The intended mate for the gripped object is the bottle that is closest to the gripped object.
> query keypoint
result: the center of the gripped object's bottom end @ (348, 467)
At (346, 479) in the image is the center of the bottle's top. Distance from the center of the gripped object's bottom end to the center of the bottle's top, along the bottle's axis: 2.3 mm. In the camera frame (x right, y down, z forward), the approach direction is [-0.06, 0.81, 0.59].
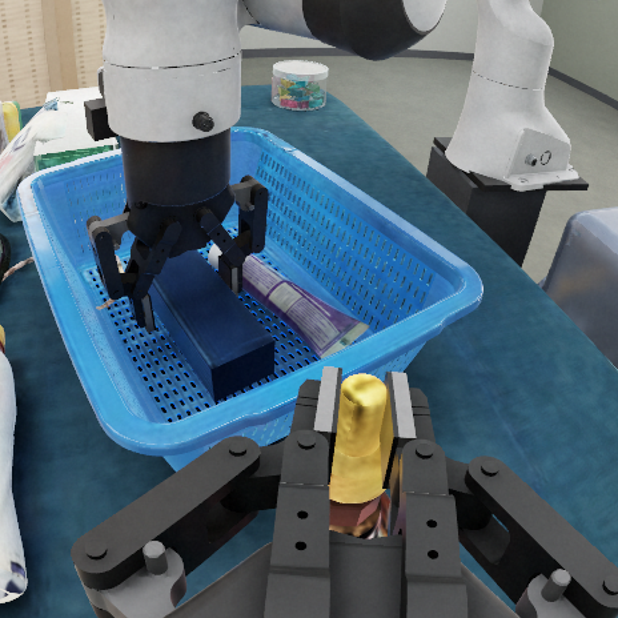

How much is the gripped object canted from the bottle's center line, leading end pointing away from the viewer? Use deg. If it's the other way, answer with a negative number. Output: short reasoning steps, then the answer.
If it were straight, the gripped object would be seen about 33° from end-on
It's seen about 36° from end-on
Its top leans 36 - 33 = 3° away from the viewer, so its leading end points toward the viewer
Final answer: -3
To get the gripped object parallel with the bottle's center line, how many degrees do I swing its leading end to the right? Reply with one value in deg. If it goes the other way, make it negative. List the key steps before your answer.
Leading end at (348, 467)
30 mm back along its center line: (358, 418)
If it were straight, that would be at (359, 422)
The difference has a component of 1.7 px to the left
At about 2.85 px/mm, that's 1.7 / 2.85 = 0.6 mm
Its top leans asin(0.6 / 30) = 1° that way, so its leading end points to the right
Final answer: -1
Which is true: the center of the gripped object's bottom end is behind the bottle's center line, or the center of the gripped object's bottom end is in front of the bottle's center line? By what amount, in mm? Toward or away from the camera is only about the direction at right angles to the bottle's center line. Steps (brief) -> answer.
Leading end at (348, 467), bottle at (346, 479)
Gap along the axis ≈ 2.3 mm
Pushed straight on, it lands at (348, 470)
Its miss has a component of 8.7 px away from the viewer
Scale that way ≈ 2.11 px/mm
Offset = 8.7 / 2.11 = 4.1 mm
Final answer: 4.1 mm behind
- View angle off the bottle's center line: 32°
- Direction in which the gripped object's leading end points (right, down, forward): [-0.06, 0.84, 0.54]
